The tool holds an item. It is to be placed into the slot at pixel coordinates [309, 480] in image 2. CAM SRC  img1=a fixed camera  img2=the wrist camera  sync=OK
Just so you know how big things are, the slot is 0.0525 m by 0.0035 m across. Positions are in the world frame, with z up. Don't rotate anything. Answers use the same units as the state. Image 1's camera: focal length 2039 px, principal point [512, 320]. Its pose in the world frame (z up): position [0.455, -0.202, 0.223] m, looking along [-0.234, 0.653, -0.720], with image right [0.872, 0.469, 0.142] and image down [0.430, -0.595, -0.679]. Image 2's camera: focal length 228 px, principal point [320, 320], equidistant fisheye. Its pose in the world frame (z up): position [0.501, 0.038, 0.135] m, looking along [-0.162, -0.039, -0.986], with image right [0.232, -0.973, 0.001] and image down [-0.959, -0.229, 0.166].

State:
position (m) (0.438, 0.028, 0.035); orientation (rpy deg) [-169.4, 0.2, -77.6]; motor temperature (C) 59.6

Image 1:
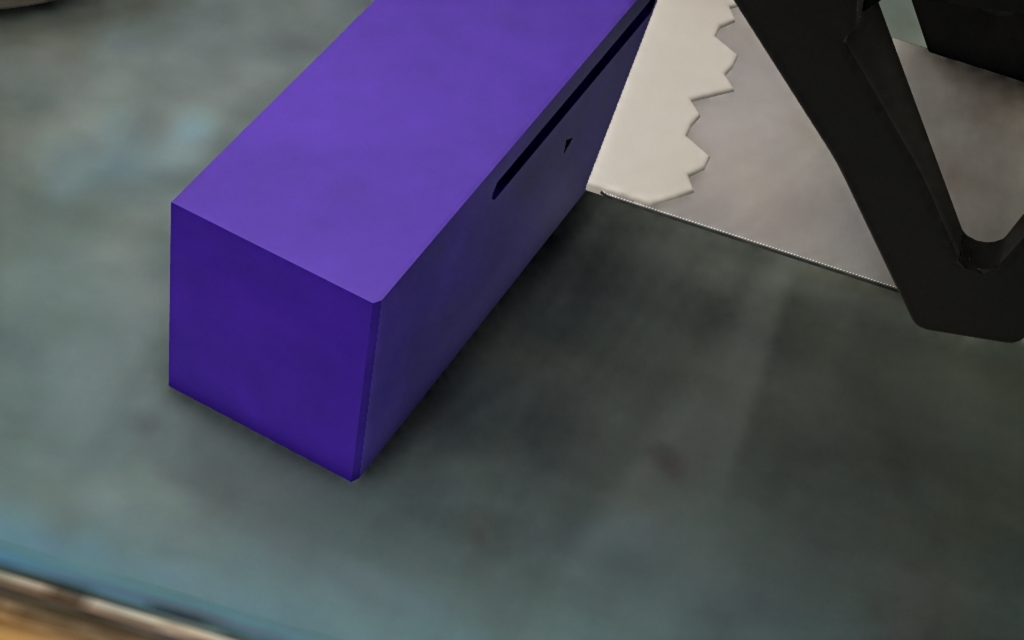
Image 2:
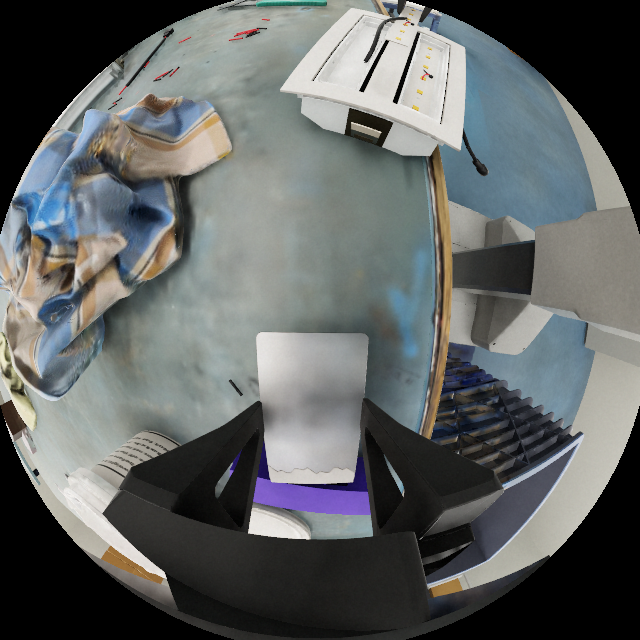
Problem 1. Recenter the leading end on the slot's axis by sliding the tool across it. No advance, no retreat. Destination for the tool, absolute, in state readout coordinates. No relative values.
(0.438, 0.028, 0.027)
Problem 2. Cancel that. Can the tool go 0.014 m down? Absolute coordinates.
(0.438, 0.028, 0.021)
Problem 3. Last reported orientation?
[-169.4, 0.2, -77.6]
